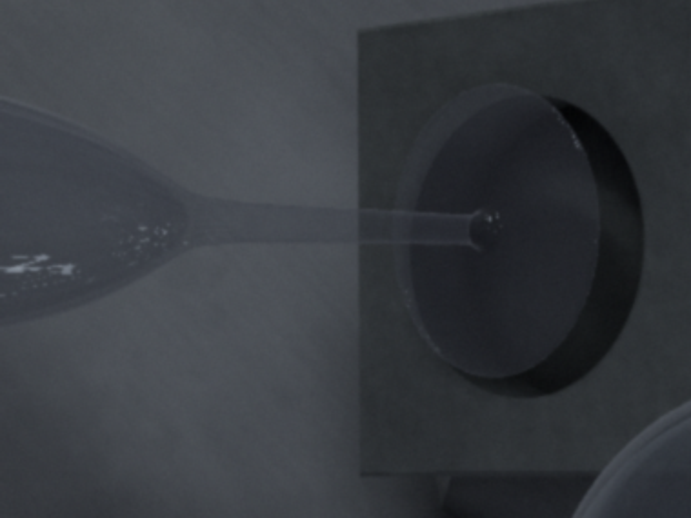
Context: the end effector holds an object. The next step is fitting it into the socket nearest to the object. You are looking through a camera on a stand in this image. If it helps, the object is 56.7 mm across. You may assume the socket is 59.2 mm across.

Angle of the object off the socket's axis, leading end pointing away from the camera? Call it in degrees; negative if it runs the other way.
-5
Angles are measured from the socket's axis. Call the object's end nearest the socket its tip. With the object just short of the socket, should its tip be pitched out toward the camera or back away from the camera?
Back away from the camera
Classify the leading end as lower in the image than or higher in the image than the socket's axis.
higher
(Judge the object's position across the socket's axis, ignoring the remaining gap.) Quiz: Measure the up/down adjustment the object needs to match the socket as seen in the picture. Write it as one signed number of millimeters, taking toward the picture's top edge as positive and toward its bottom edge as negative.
-2.6 mm
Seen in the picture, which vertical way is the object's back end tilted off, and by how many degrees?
Down, 2°
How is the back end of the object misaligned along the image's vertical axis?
Tilted down
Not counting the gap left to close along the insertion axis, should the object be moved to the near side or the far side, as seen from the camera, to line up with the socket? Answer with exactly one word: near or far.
near
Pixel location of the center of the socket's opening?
(523, 246)
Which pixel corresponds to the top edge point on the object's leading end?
(504, 84)
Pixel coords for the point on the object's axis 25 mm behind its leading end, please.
(400, 227)
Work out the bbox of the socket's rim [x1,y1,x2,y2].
[409, 95, 644, 398]
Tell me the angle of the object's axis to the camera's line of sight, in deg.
46
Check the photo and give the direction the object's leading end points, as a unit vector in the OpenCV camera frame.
[0.72, 0.02, 0.69]
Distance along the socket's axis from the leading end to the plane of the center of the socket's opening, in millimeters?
5.5 mm
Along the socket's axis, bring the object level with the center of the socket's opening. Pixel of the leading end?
(513, 232)
